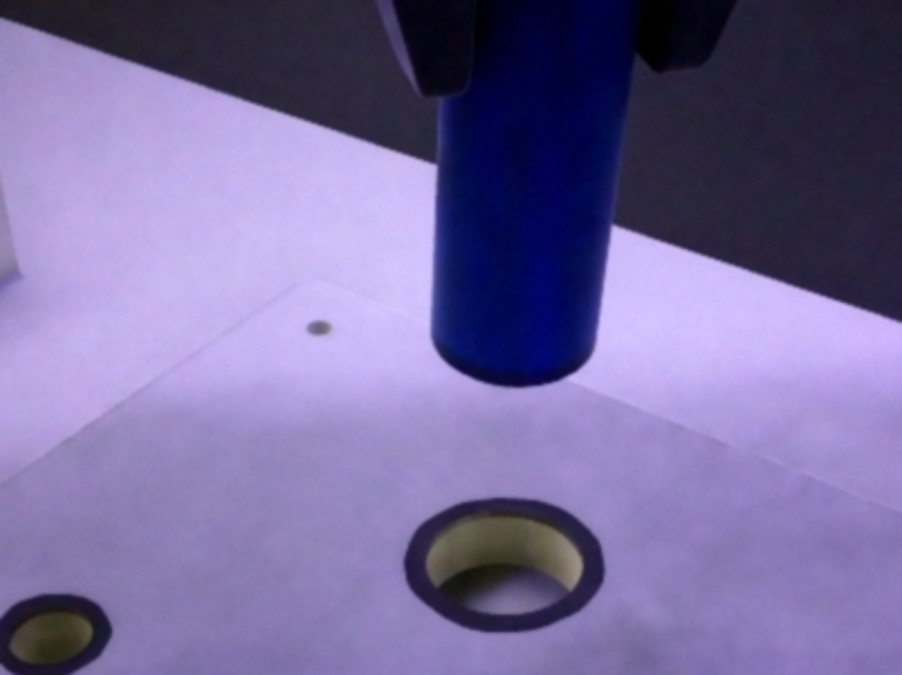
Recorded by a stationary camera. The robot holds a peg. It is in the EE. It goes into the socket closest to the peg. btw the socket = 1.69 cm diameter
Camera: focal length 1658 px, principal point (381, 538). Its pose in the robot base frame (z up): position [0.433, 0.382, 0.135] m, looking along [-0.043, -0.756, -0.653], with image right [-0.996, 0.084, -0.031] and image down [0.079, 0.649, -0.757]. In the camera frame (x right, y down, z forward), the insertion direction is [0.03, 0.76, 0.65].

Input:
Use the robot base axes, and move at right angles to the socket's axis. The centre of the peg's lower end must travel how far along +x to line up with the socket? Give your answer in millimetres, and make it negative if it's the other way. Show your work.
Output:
Move right ≈ -0.4 mm, along [-0.99, 0.16, 0.00]
Move to the far side ≈ 1.6 mm, along [-0.16, -0.99, 0.00]
x: -0.4 × -0.99 + 1.6 × -0.16 = 0.1 mm
=> 0.1
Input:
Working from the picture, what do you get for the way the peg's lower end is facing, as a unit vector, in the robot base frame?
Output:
[0.03, -0.11, -0.99]
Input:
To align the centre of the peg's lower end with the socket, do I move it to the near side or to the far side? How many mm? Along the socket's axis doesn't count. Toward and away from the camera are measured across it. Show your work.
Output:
Lower end at (512, 336), socket at (504, 560)
Gap along the axis ≈ 30.4 mm
Pushed straight in, it lands at (507, 570)
Its miss has a component of 9.8 px to the near side
Scale that way ≈ 6.12 px/mm
Offset = 9.8 / 6.12 = 1.6 mm
=> 1.6 mm to the far side
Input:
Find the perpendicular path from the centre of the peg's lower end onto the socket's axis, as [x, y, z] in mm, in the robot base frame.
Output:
[0.1, -1.6, 0.0]
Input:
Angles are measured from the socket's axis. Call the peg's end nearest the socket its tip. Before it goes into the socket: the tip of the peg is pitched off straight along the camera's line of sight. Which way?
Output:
Away from the lens
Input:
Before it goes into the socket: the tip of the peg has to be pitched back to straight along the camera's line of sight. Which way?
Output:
Toward the lens
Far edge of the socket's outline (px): (505, 510)
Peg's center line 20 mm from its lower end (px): (528, 159)
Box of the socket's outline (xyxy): [425, 510, 582, 614]
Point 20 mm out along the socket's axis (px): (507, 413)
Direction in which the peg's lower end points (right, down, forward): [-0.01, 0.69, 0.73]
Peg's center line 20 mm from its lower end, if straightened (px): (517, 147)
